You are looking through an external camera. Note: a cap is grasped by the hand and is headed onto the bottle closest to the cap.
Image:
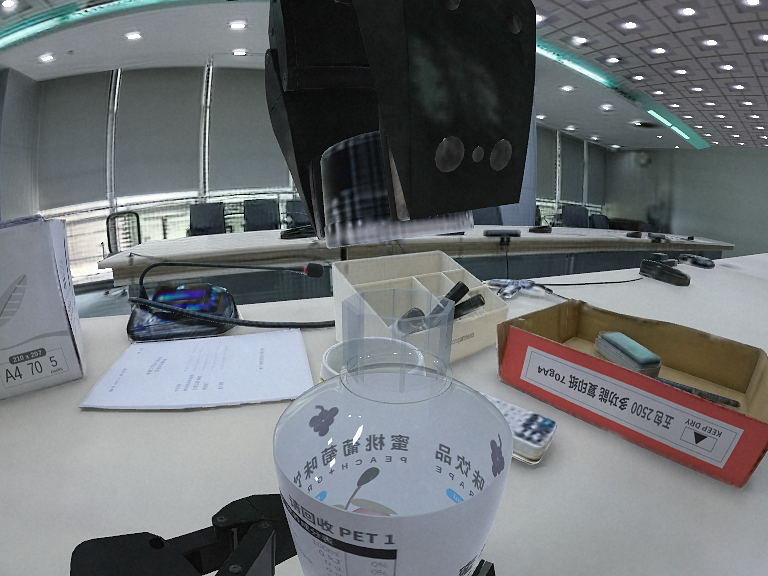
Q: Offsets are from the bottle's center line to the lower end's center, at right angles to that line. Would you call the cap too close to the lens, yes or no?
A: Yes

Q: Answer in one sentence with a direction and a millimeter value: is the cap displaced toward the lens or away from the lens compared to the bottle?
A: It is displaced 2.1 mm toward the lens.

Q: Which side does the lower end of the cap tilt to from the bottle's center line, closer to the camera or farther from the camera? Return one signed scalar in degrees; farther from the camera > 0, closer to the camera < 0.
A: -7

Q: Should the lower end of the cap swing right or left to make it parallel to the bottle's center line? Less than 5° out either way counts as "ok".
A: left

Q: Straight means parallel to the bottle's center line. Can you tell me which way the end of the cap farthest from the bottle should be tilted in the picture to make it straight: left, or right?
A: Right

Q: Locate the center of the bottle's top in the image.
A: (399, 301)

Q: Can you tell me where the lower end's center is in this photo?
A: (400, 238)

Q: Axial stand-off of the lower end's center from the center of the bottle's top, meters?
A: 0.0147 m

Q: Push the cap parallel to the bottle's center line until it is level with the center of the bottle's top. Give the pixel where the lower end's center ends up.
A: (399, 303)
